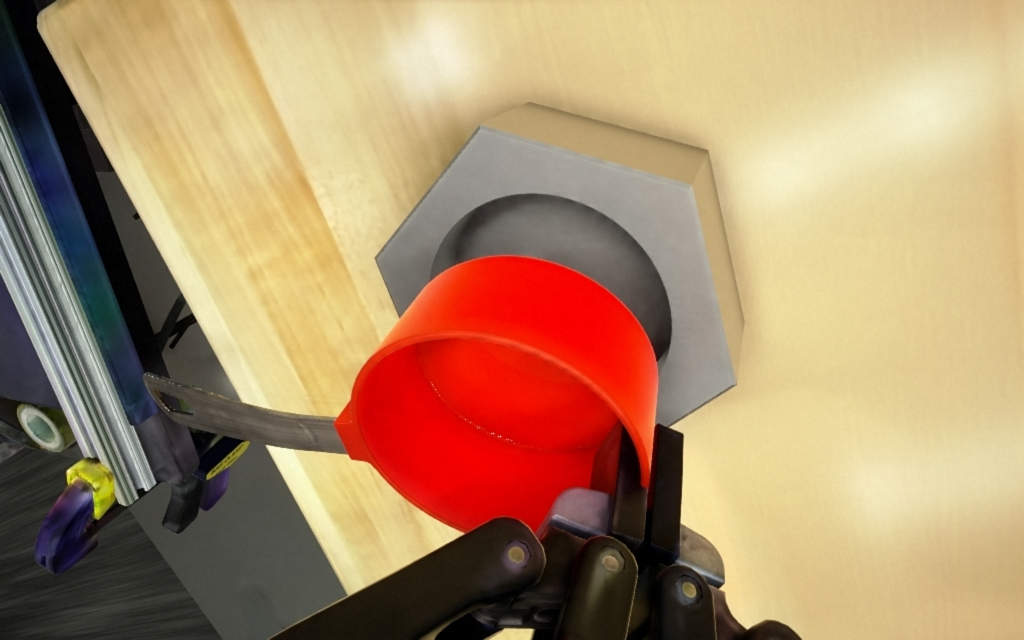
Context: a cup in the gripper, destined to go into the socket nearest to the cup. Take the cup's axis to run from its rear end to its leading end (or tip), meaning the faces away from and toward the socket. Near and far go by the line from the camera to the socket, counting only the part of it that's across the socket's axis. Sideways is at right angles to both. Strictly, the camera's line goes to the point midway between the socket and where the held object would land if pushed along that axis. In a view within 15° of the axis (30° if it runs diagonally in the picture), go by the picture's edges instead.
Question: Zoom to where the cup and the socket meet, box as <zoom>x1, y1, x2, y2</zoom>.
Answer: <zoom>300, 100, 780, 580</zoom>
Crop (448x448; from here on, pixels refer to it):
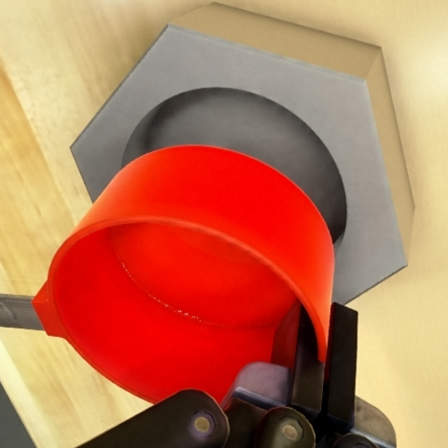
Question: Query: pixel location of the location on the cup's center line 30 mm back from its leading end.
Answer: [184, 317]
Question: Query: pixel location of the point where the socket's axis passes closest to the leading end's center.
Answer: [214, 219]
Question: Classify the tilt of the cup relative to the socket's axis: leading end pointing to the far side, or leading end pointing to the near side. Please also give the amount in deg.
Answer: near side, 7°
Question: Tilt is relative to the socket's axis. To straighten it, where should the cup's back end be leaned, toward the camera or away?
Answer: It should be leaned toward the camera.
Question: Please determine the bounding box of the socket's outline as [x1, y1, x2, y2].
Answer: [120, 87, 347, 302]
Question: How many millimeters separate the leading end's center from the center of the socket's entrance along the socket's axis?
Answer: 11.0 mm
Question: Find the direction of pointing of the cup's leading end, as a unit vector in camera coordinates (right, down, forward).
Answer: [0.28, -0.59, 0.75]
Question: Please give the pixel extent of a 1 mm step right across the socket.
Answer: 3.3
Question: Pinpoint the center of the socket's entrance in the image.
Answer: [226, 203]
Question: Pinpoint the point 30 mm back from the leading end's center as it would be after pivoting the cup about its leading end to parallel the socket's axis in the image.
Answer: [175, 300]
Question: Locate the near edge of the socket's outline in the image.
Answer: [290, 111]
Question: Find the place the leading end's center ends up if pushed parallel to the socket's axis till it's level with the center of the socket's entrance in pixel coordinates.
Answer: [226, 225]
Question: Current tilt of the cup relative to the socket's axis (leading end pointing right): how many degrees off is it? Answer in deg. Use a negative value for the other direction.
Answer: -9
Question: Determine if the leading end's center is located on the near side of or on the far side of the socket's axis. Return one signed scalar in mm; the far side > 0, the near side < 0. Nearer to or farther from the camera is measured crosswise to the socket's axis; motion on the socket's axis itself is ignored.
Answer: 6.8
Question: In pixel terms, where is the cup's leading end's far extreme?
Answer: [168, 303]
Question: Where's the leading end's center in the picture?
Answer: [214, 243]
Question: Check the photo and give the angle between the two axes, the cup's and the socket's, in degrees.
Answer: 11°
